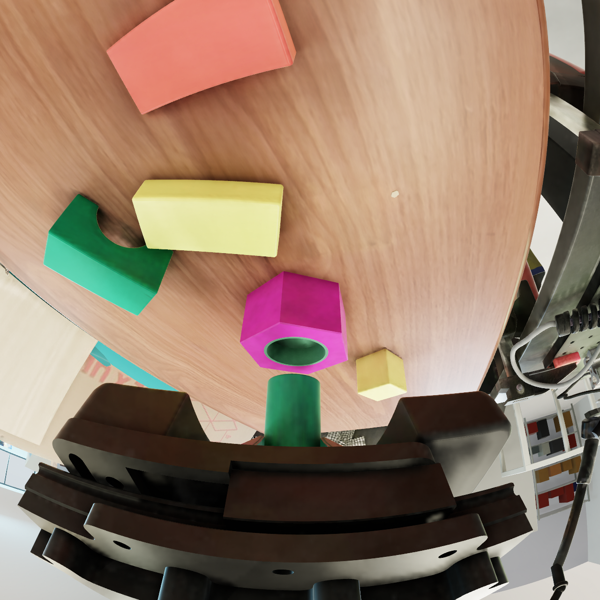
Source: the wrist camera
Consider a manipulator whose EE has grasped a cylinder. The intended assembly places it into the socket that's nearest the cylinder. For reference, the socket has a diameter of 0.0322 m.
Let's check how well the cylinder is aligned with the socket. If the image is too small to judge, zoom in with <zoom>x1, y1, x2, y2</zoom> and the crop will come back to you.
<zoom>190, 310, 360, 480</zoom>
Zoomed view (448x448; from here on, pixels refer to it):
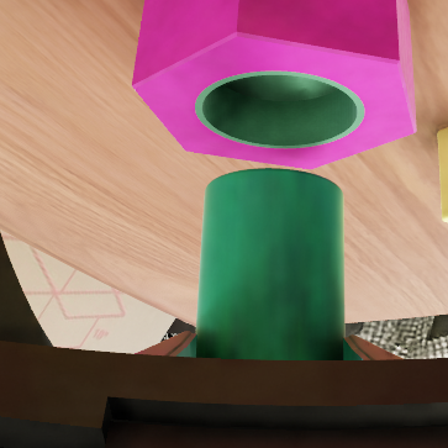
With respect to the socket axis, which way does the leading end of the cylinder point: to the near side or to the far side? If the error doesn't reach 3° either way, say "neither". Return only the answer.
neither
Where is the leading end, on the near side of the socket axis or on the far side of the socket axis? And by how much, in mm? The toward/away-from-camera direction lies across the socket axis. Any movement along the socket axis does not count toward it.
far side, 14 mm
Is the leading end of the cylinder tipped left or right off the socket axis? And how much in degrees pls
0°
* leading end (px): (274, 192)
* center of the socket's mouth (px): (279, 113)
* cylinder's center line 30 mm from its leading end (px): (269, 328)
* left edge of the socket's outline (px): (201, 109)
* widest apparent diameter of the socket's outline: 155 px
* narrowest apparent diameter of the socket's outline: 71 px
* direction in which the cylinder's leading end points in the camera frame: [0.02, -0.81, 0.59]
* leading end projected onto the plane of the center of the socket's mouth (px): (276, 141)
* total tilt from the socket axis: 1°
